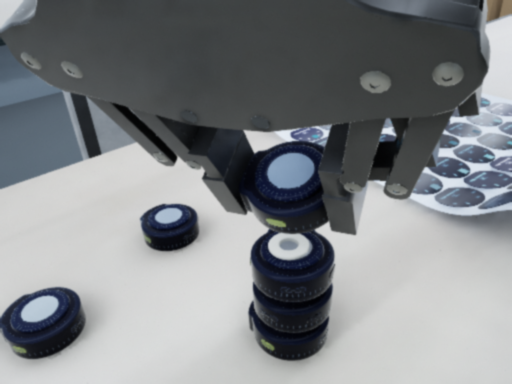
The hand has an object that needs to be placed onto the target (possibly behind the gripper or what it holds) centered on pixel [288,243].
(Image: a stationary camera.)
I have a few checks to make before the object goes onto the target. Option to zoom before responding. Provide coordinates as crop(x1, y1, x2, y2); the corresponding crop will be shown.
crop(220, 110, 390, 280)
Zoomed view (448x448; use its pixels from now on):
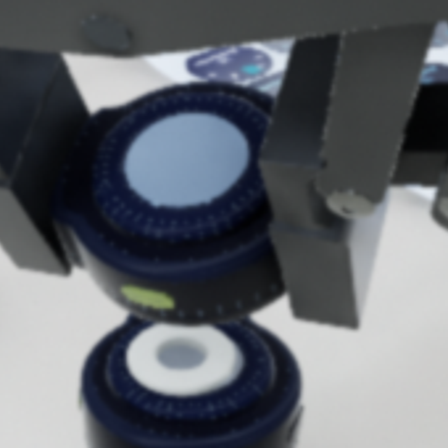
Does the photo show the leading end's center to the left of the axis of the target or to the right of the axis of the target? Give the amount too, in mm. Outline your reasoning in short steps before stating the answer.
Leading end at [194, 224], target at [181, 351]
Gap along the axis ≈ 20.4 mm
Pushed straight on, it lands at [196, 358]
Its miss has a component of 14.9 px right
Scale that way ≈ 7.75 px/mm
Offset = 14.9 / 7.75 = 1.9 mm
Answer: right, 1.9 mm
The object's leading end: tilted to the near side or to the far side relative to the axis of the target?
far side
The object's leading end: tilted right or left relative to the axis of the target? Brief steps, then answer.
Leading end at [194, 224]
10 mm back along its center line: [181, 170]
If it were straight, that would be at [193, 150]
The difference has a component of 13.3 px left
At about 8.83 px/mm, that's 13.3 / 8.83 = 1.5 mm
Its upper end leans asin(1.5 / 10) = 9° that way, so its leading end points right
Answer: right
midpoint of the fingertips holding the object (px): [191, 219]
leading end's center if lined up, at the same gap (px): [178, 218]
